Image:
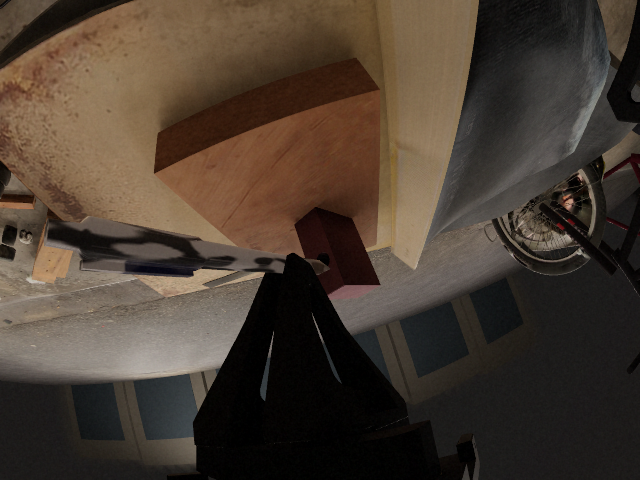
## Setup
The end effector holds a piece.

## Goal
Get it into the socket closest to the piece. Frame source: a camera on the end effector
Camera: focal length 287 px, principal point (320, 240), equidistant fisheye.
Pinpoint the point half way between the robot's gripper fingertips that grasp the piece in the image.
(289, 263)
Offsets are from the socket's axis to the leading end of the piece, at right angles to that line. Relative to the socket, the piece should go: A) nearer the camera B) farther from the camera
B
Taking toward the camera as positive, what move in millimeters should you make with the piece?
-7.8 mm
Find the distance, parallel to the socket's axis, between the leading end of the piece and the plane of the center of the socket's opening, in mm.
2.6 mm
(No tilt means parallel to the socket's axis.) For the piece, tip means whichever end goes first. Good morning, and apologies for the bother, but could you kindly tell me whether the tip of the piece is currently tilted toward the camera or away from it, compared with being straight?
Away
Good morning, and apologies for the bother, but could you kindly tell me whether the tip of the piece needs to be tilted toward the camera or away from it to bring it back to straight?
Toward
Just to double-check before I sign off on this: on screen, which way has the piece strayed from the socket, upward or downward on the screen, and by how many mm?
Downward, 4.2 mm
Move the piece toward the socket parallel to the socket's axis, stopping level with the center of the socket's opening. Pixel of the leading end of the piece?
(332, 268)
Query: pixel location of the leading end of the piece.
(329, 268)
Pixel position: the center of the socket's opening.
(322, 260)
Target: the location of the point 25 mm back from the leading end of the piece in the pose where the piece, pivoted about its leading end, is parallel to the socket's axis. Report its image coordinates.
(298, 266)
